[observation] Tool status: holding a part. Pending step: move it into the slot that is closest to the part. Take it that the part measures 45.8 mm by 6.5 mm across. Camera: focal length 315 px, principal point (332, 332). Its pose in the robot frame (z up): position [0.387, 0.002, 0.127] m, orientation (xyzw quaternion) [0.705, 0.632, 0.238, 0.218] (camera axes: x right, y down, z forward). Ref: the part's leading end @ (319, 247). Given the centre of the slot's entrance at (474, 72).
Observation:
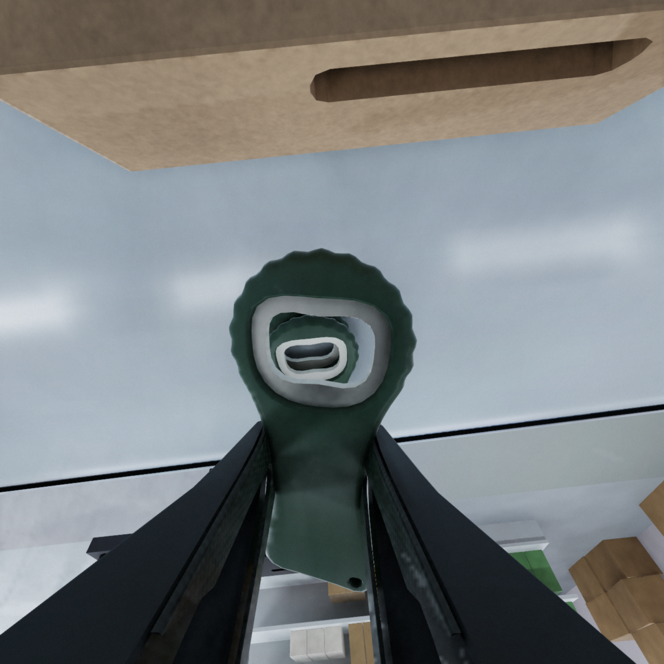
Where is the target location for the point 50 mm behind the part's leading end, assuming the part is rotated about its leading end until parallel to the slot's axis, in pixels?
(342, 455)
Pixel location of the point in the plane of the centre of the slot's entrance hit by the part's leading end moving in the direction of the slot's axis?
(308, 149)
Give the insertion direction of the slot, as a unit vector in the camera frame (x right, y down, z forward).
[-0.11, -0.98, -0.18]
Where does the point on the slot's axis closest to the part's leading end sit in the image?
(478, 218)
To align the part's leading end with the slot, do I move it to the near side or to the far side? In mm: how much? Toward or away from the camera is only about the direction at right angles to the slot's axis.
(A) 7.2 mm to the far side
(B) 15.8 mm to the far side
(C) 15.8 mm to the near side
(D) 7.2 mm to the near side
C
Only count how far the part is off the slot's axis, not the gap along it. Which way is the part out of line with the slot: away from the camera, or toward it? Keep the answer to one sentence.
It is out of line away from the camera.
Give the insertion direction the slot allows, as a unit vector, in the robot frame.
[-0.89, 0.00, -0.46]
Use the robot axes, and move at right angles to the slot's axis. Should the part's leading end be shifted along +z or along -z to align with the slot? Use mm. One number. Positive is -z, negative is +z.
-18.4
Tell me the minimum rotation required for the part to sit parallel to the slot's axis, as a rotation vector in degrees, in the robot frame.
[-3, -10, 5]
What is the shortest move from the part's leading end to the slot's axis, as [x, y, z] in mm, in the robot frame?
[-9.6, 25.1, 18.4]
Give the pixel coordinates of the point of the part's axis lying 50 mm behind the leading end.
(321, 435)
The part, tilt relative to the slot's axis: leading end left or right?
right
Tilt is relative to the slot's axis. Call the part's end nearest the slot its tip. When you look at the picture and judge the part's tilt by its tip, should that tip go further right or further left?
The tip should go further left.
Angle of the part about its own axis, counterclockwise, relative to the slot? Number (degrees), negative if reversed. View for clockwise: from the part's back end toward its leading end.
11
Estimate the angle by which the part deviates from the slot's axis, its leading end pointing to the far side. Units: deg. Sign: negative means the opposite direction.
-9
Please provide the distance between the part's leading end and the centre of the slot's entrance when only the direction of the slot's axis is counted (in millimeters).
20.0 mm
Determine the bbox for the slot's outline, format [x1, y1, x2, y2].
[309, 39, 651, 100]
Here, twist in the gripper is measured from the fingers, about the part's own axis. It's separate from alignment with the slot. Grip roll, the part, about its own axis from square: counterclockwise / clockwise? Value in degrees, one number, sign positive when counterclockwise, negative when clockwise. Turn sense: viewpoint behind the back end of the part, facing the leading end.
10
